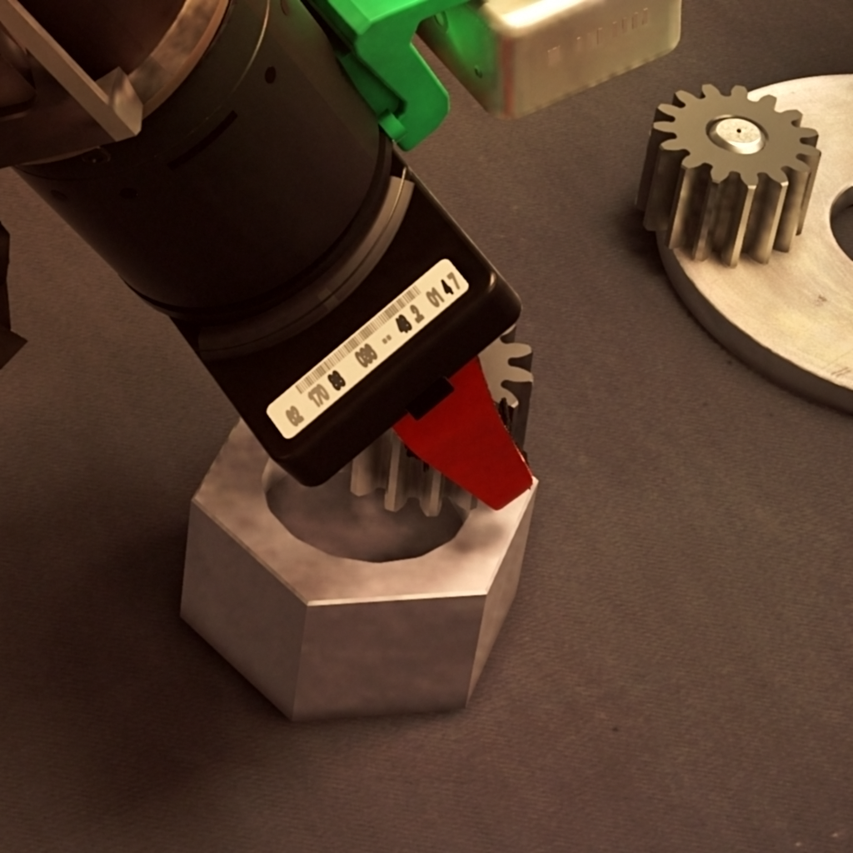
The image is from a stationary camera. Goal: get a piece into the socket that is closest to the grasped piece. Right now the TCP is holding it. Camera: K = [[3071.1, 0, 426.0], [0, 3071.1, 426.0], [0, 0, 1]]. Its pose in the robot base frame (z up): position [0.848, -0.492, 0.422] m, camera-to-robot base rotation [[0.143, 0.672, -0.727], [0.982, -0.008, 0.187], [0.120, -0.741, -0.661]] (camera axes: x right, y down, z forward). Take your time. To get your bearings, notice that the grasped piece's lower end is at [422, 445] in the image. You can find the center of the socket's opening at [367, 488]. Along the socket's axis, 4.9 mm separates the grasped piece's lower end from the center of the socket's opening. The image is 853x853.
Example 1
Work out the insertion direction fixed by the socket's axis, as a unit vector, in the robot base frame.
[0.00, 0.00, -1.00]
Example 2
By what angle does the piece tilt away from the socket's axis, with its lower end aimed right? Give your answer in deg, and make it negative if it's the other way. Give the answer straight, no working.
2
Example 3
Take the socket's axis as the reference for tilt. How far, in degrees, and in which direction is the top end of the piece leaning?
2° to the left
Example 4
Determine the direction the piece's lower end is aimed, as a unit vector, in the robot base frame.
[-0.03, 0.05, -1.00]
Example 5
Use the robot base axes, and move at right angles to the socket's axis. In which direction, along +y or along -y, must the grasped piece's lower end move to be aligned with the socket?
-y
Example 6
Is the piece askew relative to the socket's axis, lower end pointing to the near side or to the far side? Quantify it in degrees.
Far side, 2°
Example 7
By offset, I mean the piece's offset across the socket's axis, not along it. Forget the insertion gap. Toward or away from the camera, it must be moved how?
Toward the camera
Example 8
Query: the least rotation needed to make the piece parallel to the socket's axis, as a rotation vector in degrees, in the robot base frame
[-3, -2, 0]
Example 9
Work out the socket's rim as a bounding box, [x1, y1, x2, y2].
[261, 418, 470, 561]
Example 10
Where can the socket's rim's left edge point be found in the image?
[262, 472]
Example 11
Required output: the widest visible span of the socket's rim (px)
211 px
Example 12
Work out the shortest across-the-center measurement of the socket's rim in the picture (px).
141 px
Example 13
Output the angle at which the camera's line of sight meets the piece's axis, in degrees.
46°
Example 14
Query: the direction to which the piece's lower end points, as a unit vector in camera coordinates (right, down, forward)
[-0.08, 0.72, 0.69]
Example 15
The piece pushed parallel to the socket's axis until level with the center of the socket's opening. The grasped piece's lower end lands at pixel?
[419, 462]
